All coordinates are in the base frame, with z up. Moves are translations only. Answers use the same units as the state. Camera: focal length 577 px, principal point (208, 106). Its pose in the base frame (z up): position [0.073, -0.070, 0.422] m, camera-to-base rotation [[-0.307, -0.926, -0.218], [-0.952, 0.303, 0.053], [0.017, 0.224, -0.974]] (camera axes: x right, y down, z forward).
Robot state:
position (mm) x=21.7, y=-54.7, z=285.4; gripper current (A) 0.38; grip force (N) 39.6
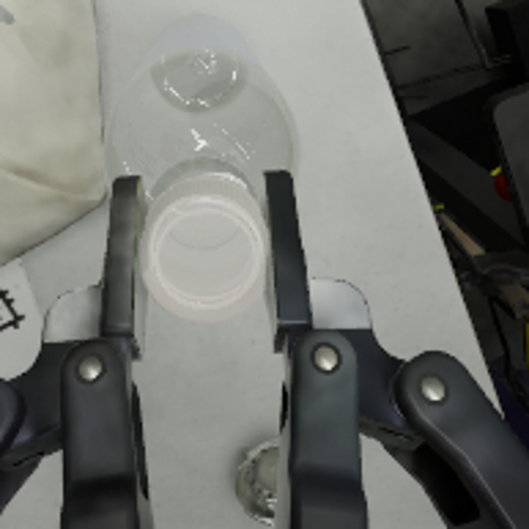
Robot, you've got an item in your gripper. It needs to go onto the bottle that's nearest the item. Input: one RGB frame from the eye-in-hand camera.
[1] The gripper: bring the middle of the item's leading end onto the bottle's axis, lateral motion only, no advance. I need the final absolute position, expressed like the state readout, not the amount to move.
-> x=22.0, y=-54.4, z=285.4
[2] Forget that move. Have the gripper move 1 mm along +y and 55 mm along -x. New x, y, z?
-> x=-33.3, y=-53.7, z=285.4
